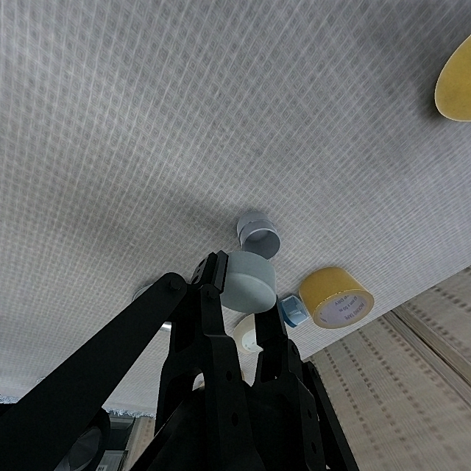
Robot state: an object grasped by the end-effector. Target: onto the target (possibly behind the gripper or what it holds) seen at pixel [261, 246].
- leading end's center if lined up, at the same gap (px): (272, 271)
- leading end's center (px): (245, 272)
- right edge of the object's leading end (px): (275, 272)
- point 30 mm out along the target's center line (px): (268, 263)
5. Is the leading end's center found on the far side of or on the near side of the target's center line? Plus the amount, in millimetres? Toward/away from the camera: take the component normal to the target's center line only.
near side, 6.9 mm
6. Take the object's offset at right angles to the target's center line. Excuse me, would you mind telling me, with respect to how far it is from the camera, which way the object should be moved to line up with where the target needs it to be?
Farther from the camera
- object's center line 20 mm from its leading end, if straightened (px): (248, 291)
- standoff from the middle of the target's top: 41.5 mm
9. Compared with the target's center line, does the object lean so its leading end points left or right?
right
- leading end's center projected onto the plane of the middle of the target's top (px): (240, 247)
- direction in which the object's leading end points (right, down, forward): [0.21, -0.60, 0.77]
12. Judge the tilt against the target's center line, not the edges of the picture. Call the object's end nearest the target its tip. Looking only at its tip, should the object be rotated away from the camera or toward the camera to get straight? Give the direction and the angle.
Away from the camera, 5°
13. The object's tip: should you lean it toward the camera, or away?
away
